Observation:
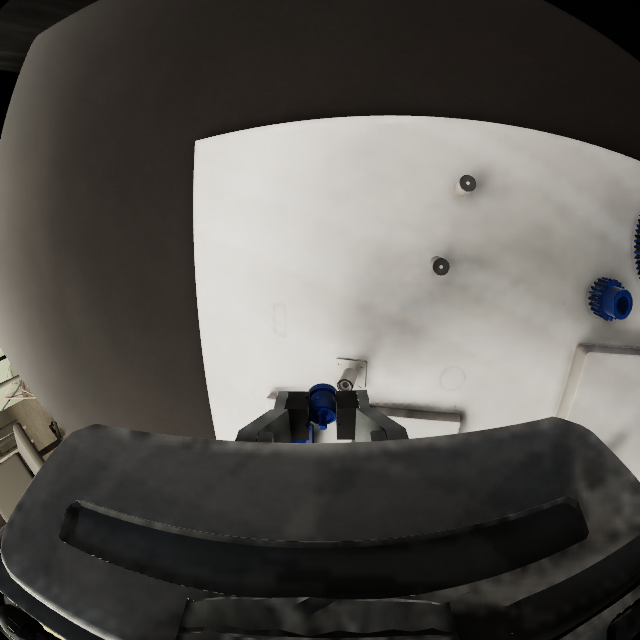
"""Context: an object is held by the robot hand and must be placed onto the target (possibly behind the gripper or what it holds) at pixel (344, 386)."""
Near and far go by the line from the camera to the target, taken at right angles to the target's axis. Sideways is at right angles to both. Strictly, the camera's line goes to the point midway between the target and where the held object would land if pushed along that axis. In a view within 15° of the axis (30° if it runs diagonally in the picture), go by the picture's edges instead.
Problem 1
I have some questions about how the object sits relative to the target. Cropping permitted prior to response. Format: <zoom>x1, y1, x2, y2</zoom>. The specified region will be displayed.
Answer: <zoom>280, 350, 380, 450</zoom>
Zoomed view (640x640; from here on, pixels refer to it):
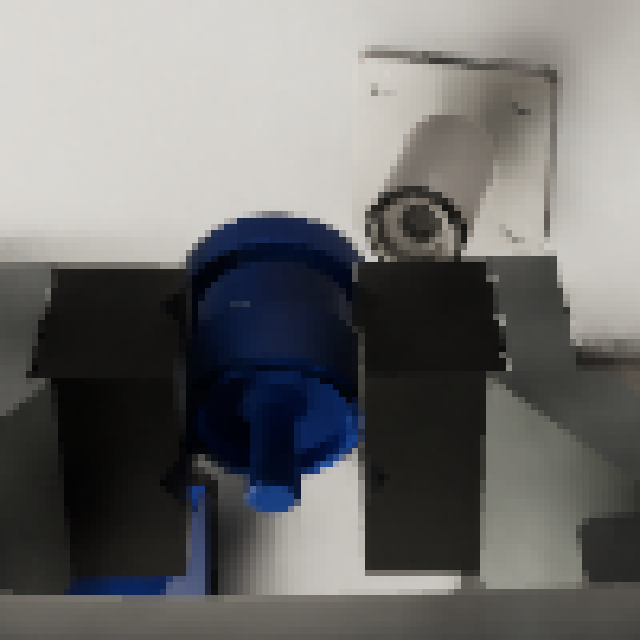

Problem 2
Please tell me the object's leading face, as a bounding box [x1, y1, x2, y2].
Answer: [179, 209, 369, 343]

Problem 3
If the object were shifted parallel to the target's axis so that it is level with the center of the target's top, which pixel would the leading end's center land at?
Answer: (309, 217)

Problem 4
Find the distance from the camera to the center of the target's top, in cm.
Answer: 16.0 cm

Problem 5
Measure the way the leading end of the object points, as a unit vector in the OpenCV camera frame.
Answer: [0.01, -0.51, 0.86]

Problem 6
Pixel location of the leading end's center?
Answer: (274, 278)

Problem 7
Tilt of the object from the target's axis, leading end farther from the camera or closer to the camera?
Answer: closer

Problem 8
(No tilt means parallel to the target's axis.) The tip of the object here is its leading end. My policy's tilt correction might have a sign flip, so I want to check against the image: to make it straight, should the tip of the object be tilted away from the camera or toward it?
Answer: The tip should be tilted away from the camera.

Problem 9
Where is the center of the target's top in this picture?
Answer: (414, 235)

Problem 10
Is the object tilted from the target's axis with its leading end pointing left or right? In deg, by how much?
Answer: left, 19°

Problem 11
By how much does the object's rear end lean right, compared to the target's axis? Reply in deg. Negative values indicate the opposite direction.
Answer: 19

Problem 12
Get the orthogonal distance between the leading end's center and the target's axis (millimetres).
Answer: 9 mm
